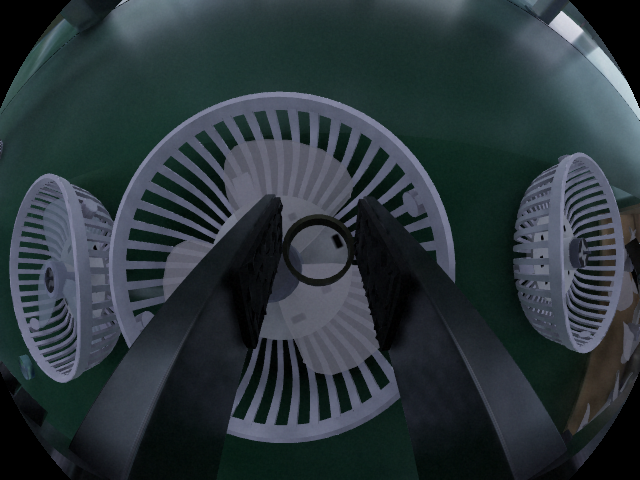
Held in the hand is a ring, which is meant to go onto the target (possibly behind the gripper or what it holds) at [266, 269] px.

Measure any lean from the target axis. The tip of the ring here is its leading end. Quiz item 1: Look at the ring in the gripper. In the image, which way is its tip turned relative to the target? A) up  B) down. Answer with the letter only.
B

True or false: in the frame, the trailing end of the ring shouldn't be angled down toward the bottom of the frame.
False

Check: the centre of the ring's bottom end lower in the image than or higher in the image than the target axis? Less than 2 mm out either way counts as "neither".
Higher

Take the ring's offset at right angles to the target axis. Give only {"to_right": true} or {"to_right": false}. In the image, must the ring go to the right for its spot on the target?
{"to_right": false}

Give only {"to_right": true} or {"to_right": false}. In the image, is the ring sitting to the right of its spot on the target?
{"to_right": true}

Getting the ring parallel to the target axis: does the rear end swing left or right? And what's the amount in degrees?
0°

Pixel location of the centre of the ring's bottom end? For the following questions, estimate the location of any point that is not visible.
(318, 252)

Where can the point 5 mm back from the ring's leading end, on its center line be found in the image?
(318, 249)

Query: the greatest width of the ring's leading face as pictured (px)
68 px

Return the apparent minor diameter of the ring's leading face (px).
65 px

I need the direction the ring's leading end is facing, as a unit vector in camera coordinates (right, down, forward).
[-0.02, 0.31, 0.95]

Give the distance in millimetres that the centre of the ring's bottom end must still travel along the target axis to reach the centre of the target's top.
Can't tell exactly from nearly end-on: probably 0 to 6 mm. A look from the side would help.

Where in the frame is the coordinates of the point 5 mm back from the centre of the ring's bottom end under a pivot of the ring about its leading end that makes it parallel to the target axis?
(318, 252)

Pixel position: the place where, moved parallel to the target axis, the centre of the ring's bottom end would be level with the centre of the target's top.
(318, 252)
